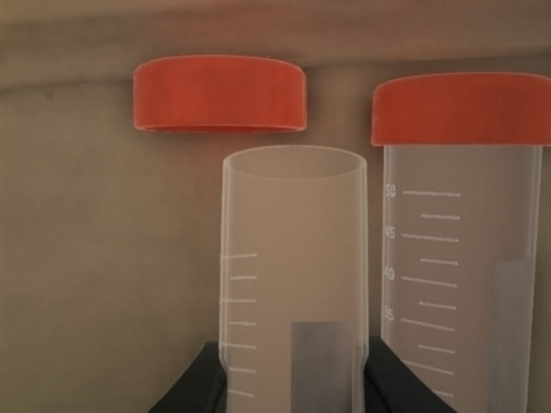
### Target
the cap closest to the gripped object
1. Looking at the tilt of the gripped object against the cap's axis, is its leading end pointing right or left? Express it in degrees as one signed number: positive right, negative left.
1
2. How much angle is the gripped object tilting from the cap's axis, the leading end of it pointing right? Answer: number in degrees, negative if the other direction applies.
1
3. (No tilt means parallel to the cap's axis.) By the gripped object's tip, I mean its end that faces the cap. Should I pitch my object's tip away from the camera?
No.
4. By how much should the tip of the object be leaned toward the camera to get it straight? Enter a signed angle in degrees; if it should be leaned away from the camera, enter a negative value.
15°
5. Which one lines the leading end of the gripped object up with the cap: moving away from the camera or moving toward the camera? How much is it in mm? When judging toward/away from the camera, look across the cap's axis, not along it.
Hard to tell from this view: somewhere between 4 mm toward and 8 mm away. A closer look or another angle would help.
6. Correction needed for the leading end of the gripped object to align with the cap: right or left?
left
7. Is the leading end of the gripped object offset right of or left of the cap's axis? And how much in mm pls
right, 15 mm
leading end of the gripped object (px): [294, 164]
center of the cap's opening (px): [221, 129]
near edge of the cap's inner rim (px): [215, 125]
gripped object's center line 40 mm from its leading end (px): [293, 361]
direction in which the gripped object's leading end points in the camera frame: [0.01, -0.99, 0.17]
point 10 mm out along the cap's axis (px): [221, 177]
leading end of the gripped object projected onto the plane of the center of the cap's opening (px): [294, 129]
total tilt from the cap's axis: 15°
